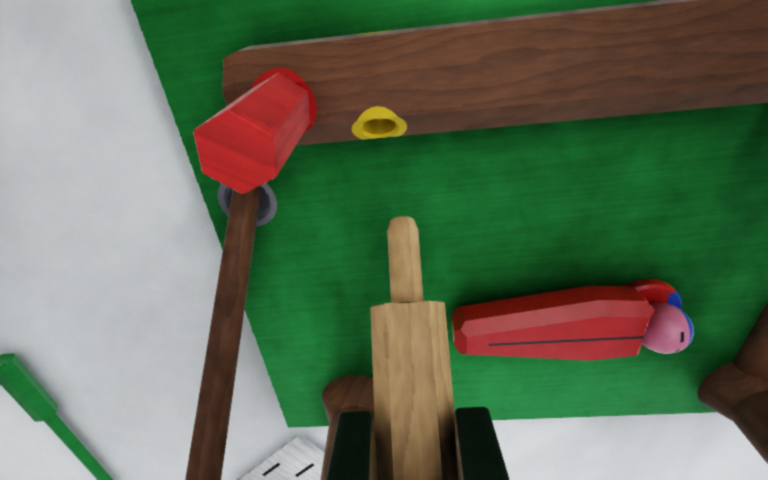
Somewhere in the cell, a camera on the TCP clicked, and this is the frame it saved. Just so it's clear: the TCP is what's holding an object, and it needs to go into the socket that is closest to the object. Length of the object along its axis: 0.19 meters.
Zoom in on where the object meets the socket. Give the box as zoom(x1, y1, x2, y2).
zoom(240, 60, 570, 390)
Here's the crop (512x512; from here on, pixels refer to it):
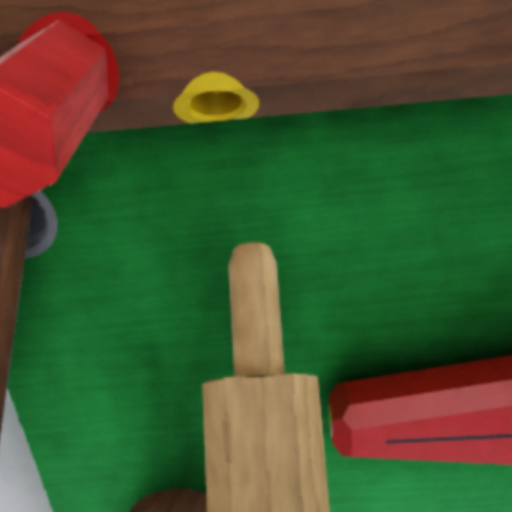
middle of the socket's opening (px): x=216, y=106
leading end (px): x=251, y=247
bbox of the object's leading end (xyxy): [230, 240, 272, 254]
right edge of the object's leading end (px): x=272, y=246
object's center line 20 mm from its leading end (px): x=258, y=366
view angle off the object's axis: 72°
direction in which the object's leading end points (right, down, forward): [-0.05, -0.96, 0.27]
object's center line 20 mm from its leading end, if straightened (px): x=258, y=367

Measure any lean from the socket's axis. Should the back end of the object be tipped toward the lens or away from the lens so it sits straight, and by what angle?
Away from the lens, 4°

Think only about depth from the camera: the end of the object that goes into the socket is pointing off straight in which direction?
Away from the camera

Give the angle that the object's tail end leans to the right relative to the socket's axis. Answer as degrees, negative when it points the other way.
0

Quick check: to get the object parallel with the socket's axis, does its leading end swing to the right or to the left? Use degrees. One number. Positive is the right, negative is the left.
0

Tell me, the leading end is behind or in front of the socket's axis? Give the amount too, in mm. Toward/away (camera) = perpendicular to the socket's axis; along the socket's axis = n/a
8.1 mm behind

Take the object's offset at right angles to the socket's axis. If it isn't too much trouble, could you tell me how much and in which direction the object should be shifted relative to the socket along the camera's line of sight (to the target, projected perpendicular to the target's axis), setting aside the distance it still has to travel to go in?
8.1 mm toward the camera
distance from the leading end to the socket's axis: 9.2 mm
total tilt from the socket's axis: 4°
